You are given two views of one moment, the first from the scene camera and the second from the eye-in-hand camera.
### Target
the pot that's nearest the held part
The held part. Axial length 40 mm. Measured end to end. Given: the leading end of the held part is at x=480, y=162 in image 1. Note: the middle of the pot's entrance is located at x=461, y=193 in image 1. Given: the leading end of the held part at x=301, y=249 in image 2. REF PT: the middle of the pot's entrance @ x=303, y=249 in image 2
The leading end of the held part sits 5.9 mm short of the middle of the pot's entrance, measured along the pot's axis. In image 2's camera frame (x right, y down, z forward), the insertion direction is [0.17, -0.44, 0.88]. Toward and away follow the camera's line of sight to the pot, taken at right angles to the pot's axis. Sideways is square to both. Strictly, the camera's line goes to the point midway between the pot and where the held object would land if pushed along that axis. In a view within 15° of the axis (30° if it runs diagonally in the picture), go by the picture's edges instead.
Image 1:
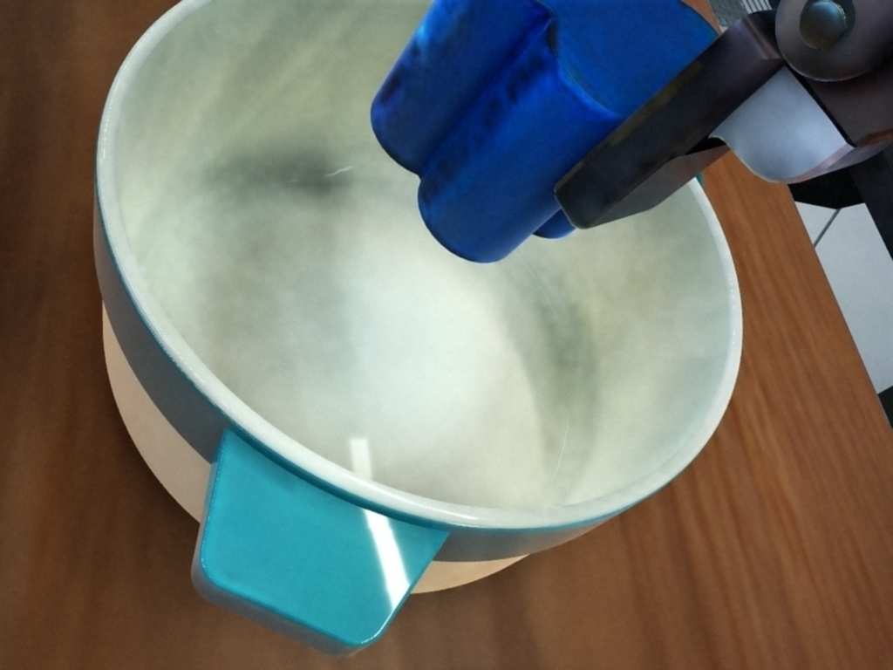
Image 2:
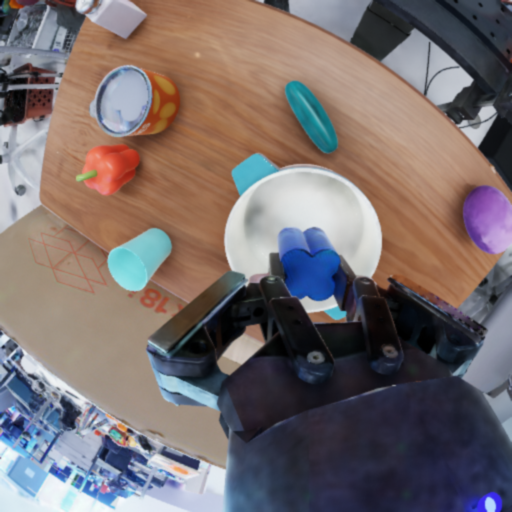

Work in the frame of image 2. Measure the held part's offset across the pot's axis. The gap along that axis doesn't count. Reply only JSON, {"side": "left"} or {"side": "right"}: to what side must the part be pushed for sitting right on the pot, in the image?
{"side": "right"}
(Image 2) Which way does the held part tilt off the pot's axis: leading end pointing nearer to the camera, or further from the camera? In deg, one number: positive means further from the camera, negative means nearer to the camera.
+1
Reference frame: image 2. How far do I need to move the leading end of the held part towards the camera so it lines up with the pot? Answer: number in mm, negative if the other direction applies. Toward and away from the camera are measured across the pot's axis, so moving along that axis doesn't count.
-2.6
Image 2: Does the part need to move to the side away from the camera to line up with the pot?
Yes
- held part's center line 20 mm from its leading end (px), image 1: x=541, y=93
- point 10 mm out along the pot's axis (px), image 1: x=483, y=157
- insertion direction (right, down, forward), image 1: [-0.37, 0.50, 0.79]
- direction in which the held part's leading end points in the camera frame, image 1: [-0.46, 0.38, 0.80]
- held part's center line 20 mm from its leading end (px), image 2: x=305, y=261
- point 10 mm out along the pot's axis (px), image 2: x=302, y=255
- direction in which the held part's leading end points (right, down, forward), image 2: [0.03, -0.43, 0.90]
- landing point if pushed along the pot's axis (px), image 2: x=301, y=246
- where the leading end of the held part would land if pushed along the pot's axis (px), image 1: x=467, y=184
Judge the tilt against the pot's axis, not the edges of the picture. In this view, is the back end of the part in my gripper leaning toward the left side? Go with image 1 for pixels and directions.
No
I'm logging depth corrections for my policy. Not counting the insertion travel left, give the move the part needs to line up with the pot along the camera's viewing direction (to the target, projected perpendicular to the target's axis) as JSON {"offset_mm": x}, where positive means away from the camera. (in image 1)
{"offset_mm": -3.0}
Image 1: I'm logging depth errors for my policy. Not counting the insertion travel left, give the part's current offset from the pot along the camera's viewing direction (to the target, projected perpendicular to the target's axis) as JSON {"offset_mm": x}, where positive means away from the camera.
{"offset_mm": 3.0}
